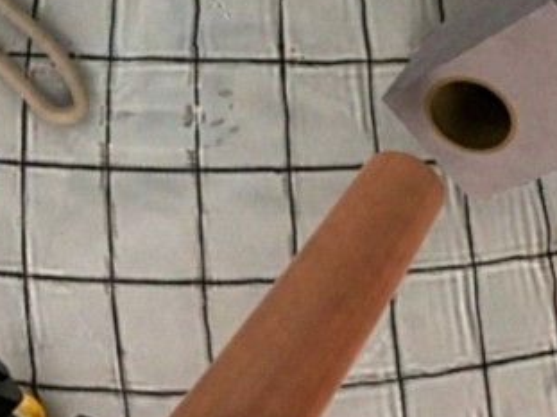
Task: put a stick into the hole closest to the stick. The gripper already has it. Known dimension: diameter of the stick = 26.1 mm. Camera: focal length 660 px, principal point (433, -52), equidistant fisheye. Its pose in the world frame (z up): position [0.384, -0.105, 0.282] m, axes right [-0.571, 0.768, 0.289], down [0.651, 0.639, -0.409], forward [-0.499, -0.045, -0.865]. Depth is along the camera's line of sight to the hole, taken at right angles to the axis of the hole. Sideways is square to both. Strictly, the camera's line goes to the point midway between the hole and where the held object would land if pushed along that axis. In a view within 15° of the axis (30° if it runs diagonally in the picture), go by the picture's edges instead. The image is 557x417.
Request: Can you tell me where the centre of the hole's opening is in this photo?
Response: (469, 116)
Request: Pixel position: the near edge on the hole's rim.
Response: (486, 87)
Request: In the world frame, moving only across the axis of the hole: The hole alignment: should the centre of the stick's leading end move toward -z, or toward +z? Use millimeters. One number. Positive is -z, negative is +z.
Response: -9
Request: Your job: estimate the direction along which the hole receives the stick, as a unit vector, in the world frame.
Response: [-0.88, 0.00, -0.48]
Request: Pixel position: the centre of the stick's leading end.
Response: (404, 183)
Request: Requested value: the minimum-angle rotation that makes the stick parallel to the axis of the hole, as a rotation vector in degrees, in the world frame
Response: [0, 3, 1]
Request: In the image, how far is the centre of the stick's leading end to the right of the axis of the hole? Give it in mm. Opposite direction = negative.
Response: -7
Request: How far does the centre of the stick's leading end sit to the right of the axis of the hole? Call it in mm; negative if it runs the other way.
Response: -7
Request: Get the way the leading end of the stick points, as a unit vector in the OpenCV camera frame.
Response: [0.35, -0.33, 0.87]
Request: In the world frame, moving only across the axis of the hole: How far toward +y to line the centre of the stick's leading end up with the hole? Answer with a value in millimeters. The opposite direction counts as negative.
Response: 5
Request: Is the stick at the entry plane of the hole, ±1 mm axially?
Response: no
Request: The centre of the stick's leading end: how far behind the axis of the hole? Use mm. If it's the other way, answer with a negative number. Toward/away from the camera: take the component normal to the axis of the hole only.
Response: 9
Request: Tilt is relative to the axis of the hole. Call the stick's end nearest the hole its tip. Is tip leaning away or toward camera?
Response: away
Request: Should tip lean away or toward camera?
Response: toward
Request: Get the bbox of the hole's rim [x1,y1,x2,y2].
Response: [429, 80, 511, 150]
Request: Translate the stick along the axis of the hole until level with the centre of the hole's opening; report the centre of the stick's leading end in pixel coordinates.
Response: (442, 123)
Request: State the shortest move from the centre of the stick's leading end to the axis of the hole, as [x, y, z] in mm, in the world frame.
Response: [-4.7, 4.6, 8.6]
